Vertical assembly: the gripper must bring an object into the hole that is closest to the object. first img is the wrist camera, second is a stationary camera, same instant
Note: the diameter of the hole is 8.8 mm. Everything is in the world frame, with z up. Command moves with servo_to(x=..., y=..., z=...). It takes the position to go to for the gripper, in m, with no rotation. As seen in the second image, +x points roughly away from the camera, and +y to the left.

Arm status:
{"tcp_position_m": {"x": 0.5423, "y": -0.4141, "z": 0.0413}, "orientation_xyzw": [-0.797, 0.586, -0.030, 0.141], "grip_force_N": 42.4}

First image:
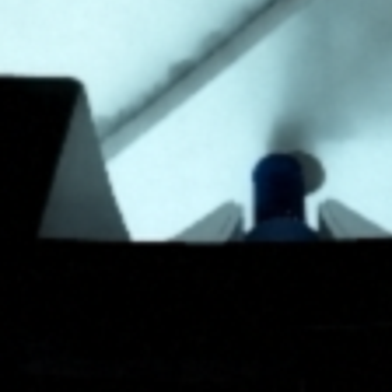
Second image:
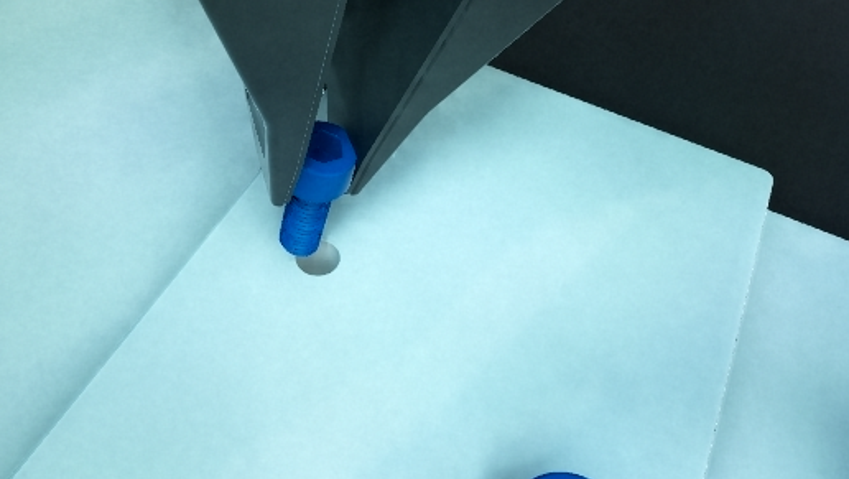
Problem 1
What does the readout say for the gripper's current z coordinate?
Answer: 0.0413 m
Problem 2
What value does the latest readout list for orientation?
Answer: [-0.797, 0.586, -0.030, 0.141]
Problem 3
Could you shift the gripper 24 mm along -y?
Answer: servo_to(x=0.5423, y=-0.4381, z=0.0413)
